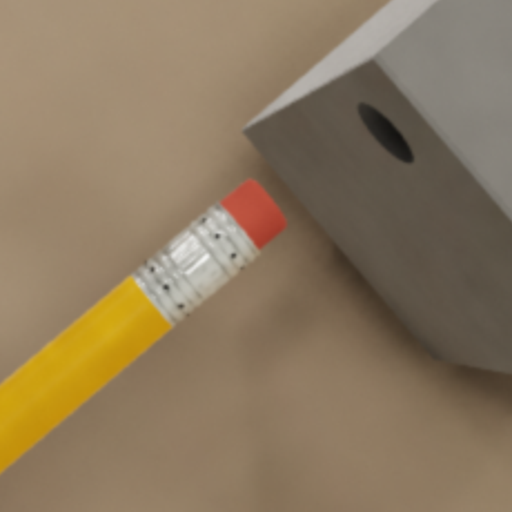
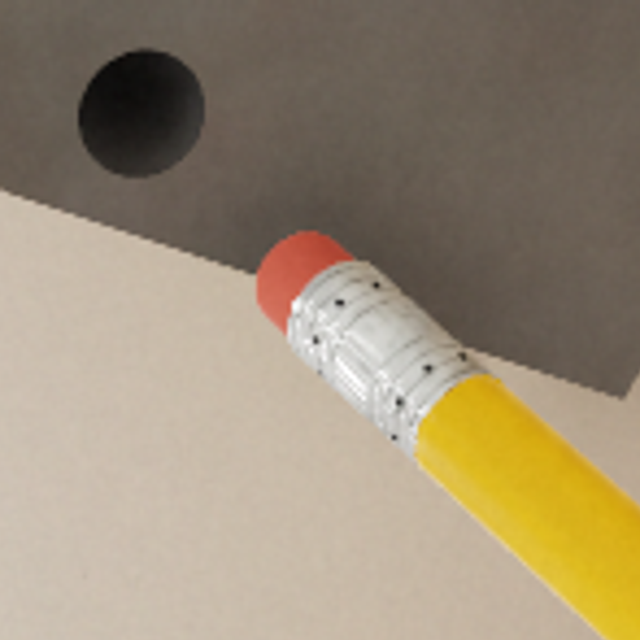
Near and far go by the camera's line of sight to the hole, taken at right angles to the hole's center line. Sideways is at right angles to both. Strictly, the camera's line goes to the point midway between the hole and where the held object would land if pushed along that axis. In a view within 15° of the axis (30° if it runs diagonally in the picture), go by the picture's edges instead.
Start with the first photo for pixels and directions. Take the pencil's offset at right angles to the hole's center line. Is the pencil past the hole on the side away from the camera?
Yes
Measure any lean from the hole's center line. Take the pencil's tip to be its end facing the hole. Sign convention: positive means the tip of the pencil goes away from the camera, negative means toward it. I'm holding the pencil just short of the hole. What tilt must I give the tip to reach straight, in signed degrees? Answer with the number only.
7
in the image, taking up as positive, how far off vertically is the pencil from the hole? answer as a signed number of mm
+2.7 mm
